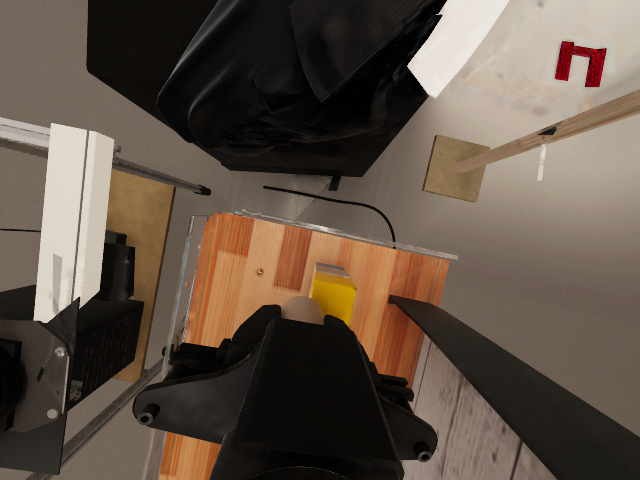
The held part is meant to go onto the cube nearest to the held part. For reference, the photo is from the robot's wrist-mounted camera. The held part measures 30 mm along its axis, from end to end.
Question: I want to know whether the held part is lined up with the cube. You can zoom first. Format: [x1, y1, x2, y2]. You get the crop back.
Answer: [230, 180, 430, 380]
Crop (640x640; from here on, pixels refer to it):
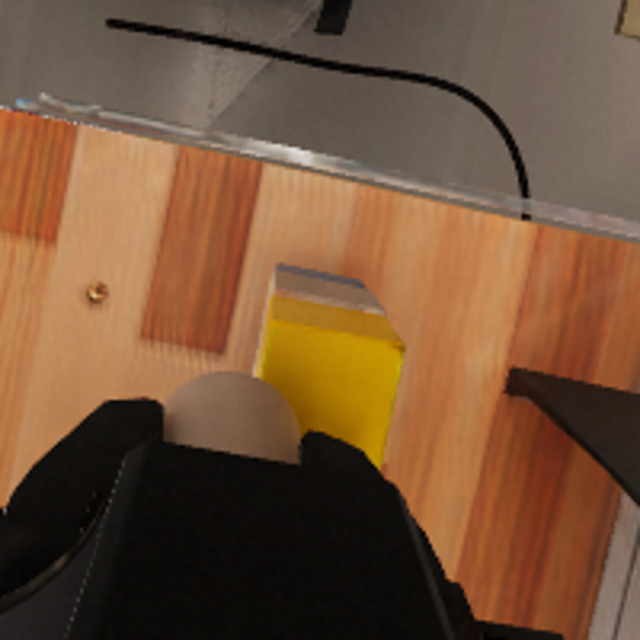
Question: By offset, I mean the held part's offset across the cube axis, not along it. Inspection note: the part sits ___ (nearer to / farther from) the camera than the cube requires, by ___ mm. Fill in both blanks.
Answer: Farther from, 3.3 mm
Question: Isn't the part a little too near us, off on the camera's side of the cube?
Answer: No
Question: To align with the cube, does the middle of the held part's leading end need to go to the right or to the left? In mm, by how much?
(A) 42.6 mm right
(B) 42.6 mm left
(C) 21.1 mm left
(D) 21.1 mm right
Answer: D
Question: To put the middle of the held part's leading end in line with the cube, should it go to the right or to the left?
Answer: Right
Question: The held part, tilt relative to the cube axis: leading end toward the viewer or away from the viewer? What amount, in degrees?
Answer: Toward, 9°
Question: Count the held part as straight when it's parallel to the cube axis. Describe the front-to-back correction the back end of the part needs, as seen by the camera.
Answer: Leaning toward the camera
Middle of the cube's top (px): (326, 397)
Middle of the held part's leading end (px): (226, 436)
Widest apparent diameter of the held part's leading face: 147 px
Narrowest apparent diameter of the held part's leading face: 131 px
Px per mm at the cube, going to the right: 4.7
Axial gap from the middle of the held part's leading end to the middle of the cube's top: 9.7 mm
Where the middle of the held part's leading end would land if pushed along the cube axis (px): (228, 419)
